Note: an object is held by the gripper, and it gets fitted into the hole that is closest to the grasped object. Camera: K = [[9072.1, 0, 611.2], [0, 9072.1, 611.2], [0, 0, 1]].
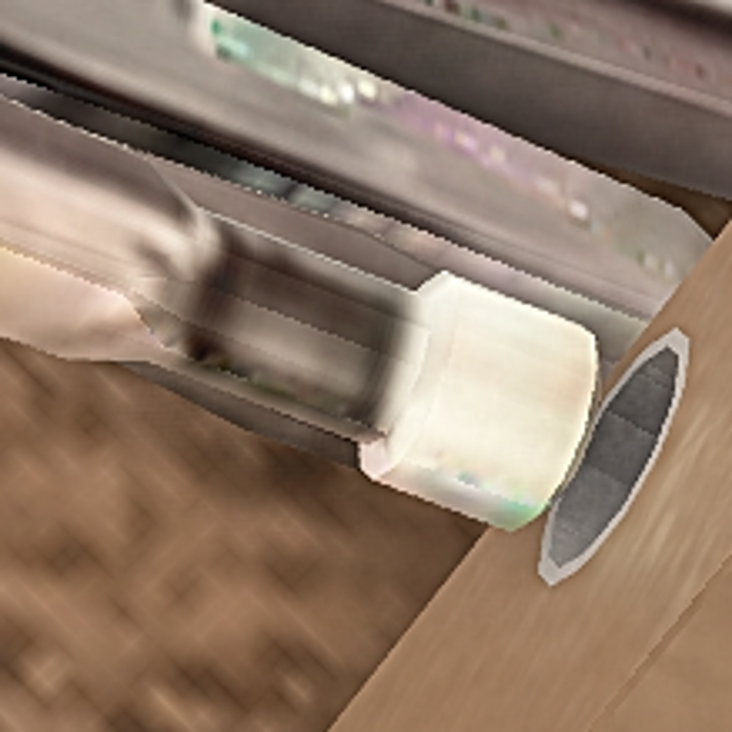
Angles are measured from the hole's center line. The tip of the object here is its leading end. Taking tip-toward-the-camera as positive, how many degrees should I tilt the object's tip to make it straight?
5 degrees
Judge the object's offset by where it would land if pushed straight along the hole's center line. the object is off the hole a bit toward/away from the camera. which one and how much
away, 11.7 mm
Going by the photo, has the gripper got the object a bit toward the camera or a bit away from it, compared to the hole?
A bit away from the camera, 11.7 mm.
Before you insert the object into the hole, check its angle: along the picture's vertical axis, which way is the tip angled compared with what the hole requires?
Up
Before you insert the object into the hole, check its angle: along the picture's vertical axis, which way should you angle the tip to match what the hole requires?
Down
